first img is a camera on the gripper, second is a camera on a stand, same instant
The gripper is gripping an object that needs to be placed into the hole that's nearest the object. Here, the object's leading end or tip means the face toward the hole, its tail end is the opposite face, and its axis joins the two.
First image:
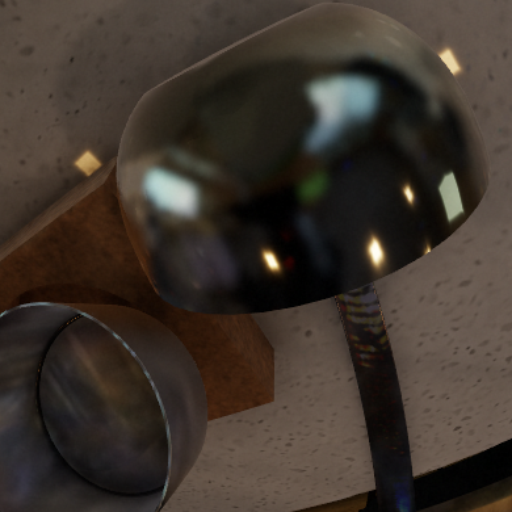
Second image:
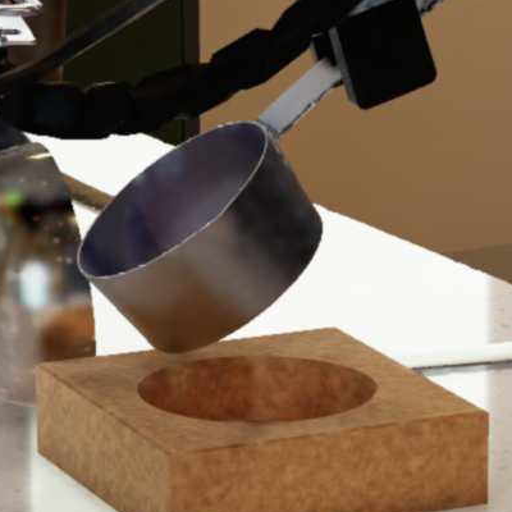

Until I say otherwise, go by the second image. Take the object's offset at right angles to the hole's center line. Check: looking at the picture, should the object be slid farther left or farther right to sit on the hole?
Farther right

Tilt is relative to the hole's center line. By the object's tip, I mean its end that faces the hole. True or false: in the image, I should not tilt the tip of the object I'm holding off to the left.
False

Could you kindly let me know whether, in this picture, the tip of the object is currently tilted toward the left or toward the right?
The tip is tilted toward the right.

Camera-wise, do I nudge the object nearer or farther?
nearer

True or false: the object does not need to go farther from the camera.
True

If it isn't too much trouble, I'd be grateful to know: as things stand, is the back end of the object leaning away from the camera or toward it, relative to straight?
Toward
